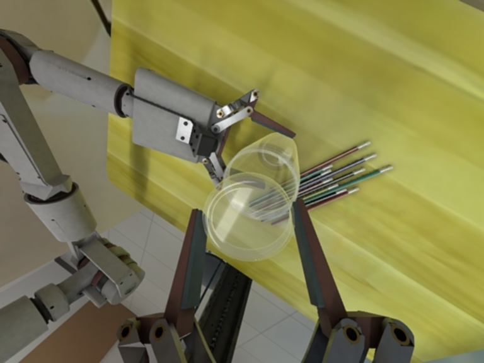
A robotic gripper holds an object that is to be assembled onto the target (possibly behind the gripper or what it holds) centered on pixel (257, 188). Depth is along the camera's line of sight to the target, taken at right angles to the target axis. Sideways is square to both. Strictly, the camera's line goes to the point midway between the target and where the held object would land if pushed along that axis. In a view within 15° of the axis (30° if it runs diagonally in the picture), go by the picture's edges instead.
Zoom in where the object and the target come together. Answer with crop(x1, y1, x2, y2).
crop(150, 110, 330, 290)
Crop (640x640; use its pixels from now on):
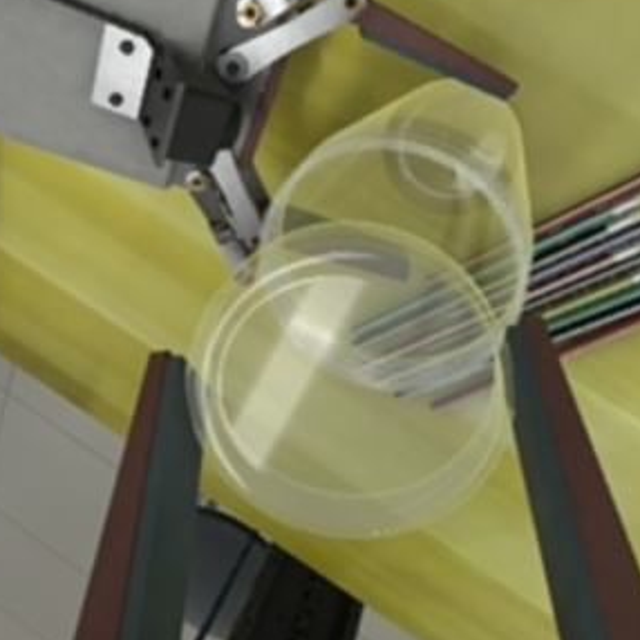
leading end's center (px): (349, 369)
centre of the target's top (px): (381, 277)
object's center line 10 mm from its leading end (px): (346, 389)
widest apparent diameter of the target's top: 277 px
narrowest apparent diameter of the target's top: 247 px
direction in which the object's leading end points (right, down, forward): [0.10, -0.23, 0.97]
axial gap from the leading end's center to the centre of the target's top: 11.7 mm
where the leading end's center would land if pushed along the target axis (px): (361, 344)
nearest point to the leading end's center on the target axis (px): (370, 298)
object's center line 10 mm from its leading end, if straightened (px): (337, 393)
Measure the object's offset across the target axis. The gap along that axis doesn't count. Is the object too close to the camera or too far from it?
Too far
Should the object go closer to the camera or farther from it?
Closer
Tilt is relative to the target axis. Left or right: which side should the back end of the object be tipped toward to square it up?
Left
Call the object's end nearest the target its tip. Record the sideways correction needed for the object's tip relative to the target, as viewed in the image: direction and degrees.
Right, 7°
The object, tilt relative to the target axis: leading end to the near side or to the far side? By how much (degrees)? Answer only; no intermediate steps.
12° to the far side
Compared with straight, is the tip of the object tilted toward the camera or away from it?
The tip is tilted 12° away from the camera.
